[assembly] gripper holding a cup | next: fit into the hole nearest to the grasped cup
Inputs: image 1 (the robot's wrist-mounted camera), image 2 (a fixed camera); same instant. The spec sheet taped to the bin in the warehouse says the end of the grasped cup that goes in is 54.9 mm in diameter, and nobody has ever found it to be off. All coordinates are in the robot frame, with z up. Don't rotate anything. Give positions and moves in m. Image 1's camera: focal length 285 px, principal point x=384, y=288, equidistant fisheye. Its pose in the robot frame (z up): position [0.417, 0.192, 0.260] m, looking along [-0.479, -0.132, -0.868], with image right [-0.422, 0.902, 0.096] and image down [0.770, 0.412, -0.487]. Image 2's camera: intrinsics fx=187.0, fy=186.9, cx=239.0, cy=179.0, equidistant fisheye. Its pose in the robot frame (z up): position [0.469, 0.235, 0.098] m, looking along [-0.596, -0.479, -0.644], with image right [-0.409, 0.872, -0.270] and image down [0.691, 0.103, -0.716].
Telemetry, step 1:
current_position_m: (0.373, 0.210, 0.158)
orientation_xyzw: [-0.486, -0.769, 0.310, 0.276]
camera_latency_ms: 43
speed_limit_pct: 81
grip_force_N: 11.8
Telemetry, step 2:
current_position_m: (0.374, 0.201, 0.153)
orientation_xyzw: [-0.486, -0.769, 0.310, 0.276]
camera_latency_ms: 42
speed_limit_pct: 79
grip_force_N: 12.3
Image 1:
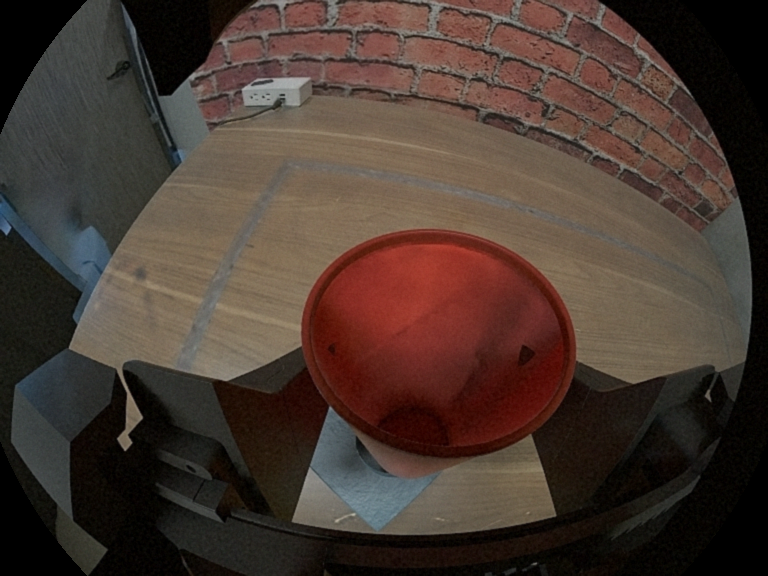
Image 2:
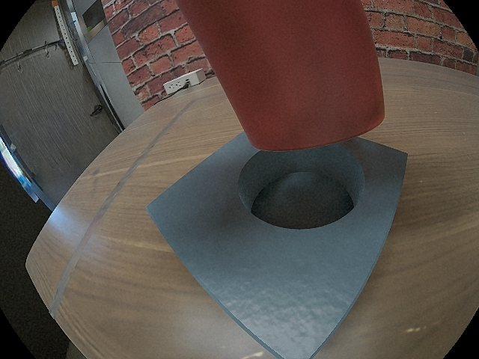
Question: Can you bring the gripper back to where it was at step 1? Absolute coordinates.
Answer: (0.373, 0.210, 0.158)

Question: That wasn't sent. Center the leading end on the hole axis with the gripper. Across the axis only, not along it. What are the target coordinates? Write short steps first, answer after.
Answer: Now at (0.374, 0.201, 0.153)
Move by (0.002, -0.007, 0.000)
x: 0.374 + 0.002 = 0.376
y: 0.201 - 0.007 = 0.194
z: 0.153 + 0.000 = 0.153
Final answer: (0.376, 0.194, 0.153)
